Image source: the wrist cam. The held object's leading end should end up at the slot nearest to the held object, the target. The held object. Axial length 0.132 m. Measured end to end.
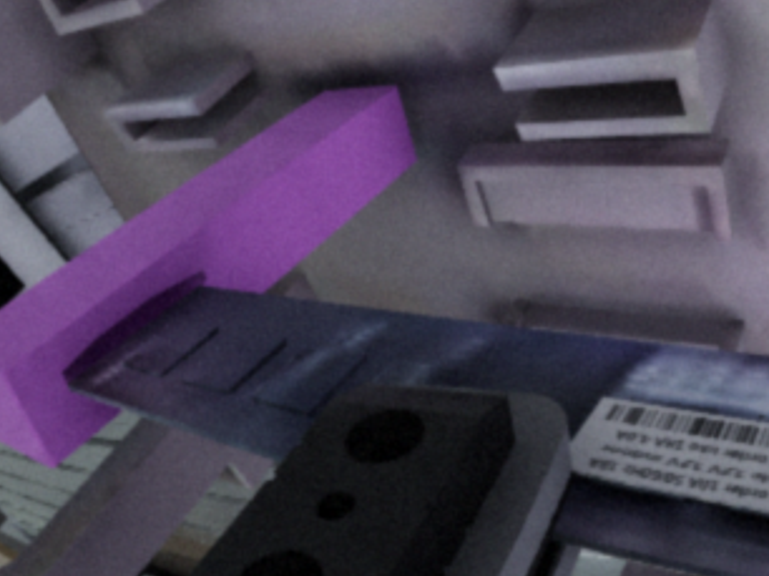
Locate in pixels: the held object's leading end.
(137, 335)

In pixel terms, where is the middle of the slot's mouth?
(139, 324)

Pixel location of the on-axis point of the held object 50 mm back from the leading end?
(401, 393)

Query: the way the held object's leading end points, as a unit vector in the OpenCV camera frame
[-0.69, -0.06, 0.72]

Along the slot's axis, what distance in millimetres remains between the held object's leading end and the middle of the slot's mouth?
0.2 mm

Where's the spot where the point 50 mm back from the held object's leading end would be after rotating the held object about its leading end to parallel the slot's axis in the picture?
(403, 392)

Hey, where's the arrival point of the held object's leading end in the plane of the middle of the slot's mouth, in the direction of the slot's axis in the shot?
(137, 335)

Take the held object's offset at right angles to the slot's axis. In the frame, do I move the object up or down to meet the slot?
up

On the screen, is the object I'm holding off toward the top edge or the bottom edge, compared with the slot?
bottom

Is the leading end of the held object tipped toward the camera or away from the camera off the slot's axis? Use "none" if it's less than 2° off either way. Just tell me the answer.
none
